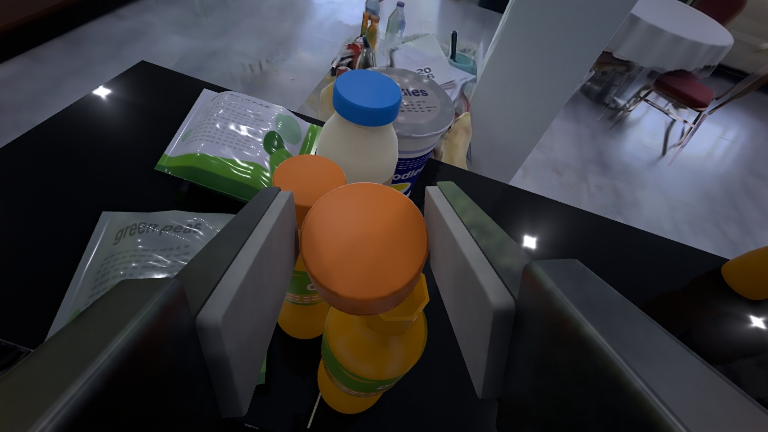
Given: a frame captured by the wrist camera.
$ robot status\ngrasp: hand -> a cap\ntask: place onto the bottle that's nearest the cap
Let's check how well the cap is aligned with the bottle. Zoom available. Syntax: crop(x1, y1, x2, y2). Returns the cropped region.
crop(230, 160, 470, 400)
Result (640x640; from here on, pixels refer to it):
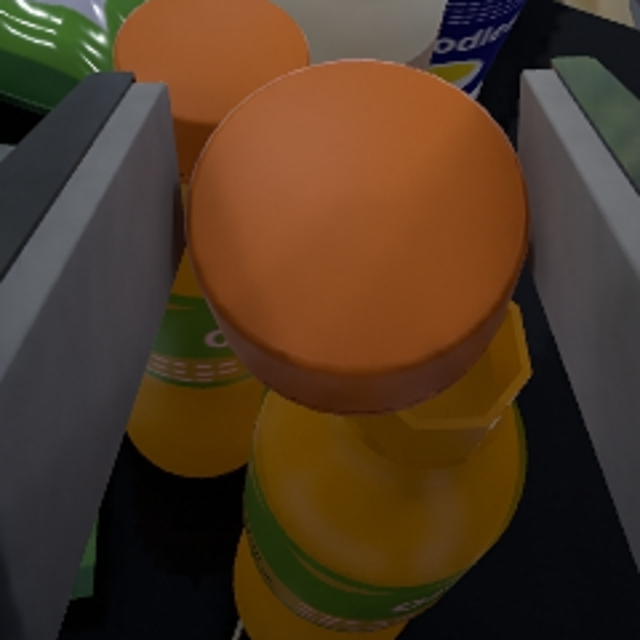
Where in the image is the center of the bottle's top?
(441, 340)
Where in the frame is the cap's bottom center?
(361, 265)
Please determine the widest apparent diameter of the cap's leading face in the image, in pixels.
298 px
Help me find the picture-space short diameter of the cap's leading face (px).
282 px
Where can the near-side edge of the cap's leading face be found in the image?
(302, 407)
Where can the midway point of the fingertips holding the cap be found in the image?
(349, 157)
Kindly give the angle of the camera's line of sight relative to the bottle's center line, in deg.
28°
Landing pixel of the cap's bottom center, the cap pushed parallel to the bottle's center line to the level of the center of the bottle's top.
(329, 373)
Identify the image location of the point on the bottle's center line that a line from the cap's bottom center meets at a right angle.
(495, 231)
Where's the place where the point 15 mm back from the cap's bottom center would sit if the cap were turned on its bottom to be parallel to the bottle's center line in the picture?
(383, 188)
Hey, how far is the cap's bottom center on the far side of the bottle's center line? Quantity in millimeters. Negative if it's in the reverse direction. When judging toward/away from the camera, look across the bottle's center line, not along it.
-10.9
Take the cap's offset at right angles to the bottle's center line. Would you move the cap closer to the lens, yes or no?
No
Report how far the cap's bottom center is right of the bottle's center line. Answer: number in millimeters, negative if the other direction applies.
-12.6
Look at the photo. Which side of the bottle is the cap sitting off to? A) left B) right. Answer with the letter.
A
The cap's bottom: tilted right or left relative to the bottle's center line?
Right
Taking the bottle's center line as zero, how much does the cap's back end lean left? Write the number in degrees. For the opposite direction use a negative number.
4
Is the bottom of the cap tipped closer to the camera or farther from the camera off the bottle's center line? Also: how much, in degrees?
Farther, 13°
